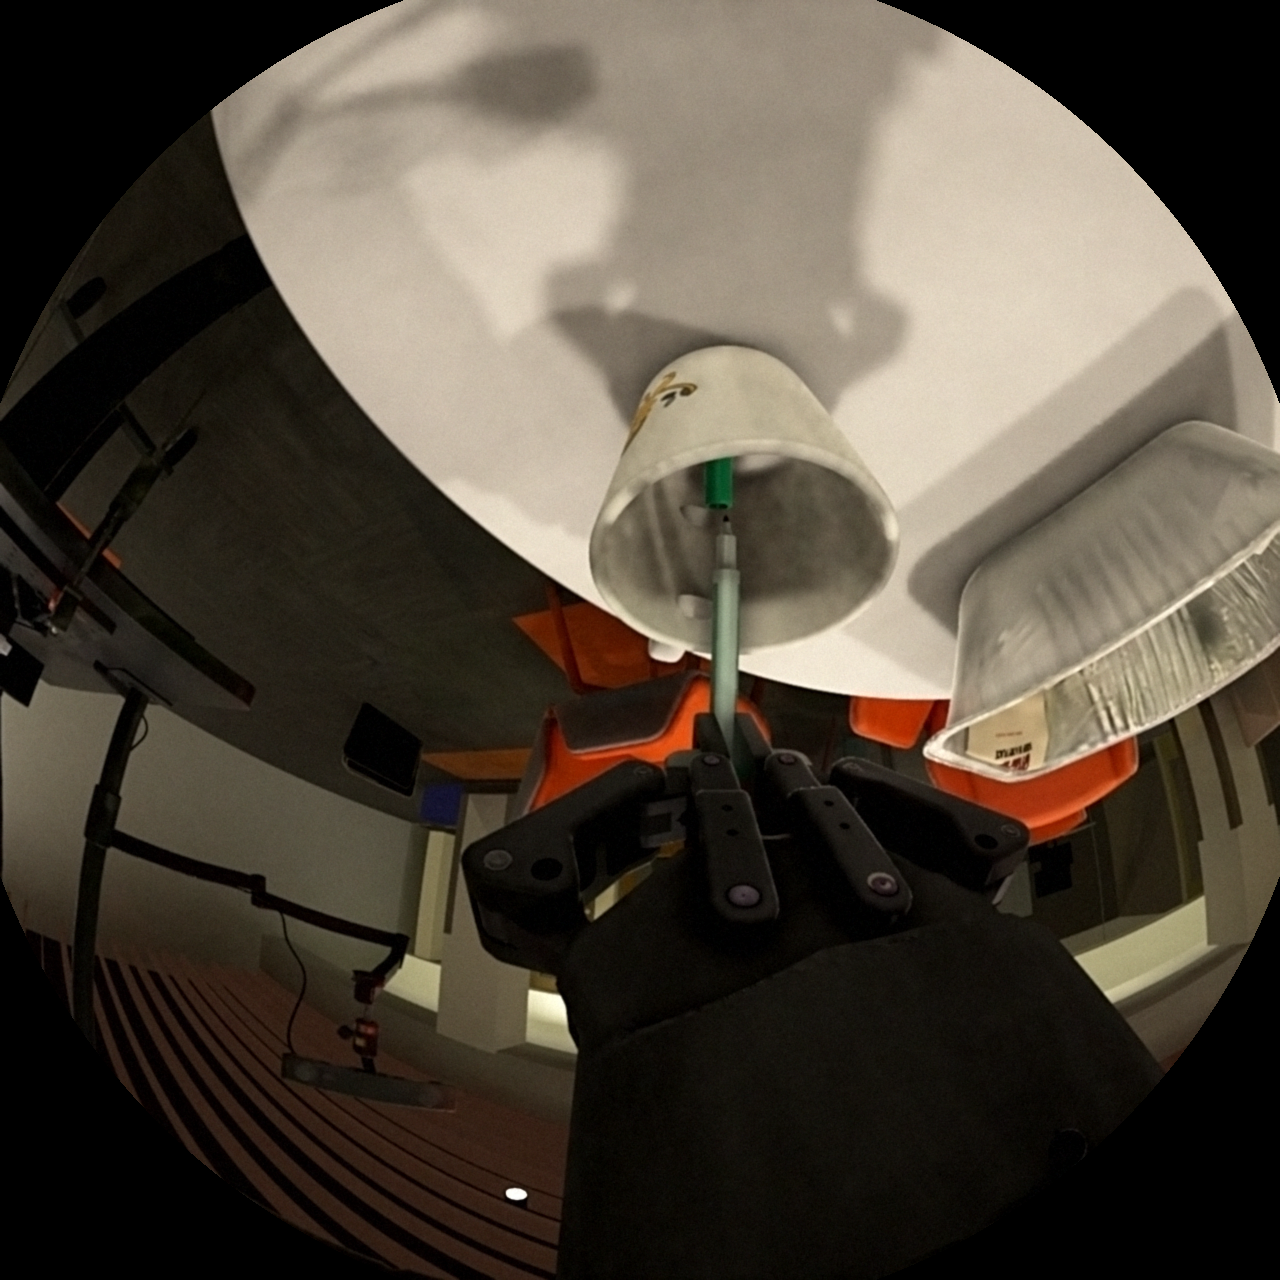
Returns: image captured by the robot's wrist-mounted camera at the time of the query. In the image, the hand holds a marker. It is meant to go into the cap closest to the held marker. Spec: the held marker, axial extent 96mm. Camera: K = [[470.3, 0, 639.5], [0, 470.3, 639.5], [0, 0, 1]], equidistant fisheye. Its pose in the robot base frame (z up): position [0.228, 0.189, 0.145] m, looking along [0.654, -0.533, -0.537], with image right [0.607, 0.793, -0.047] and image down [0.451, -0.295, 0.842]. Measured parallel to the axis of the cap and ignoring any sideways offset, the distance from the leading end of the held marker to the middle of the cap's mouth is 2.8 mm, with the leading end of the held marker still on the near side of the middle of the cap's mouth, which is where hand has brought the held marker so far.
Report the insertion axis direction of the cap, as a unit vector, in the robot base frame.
[-0.43, 0.32, -0.84]
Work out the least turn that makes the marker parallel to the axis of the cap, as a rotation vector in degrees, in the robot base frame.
[1, 1, 0]
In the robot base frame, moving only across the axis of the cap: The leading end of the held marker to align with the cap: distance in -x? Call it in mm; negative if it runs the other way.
+3.4
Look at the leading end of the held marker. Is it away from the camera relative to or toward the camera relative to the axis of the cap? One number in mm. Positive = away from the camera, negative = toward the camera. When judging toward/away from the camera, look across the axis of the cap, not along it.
+2.6
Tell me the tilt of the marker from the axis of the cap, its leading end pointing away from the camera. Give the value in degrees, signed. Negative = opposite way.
+1
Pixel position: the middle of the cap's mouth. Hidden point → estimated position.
[718, 506]
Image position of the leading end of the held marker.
[726, 515]
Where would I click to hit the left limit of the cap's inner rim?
[708, 506]
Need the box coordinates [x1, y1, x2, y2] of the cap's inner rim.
[708, 503, 728, 508]
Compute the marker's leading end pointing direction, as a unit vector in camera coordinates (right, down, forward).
[0.03, -1.00, 0.02]
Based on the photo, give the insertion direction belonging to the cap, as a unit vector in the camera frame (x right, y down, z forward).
[0.03, -1.00, 0.00]
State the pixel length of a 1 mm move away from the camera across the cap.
0.8
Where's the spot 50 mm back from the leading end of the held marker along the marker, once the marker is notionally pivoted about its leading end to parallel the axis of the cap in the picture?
[724, 649]
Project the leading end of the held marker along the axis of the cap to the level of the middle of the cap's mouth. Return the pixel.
[726, 508]
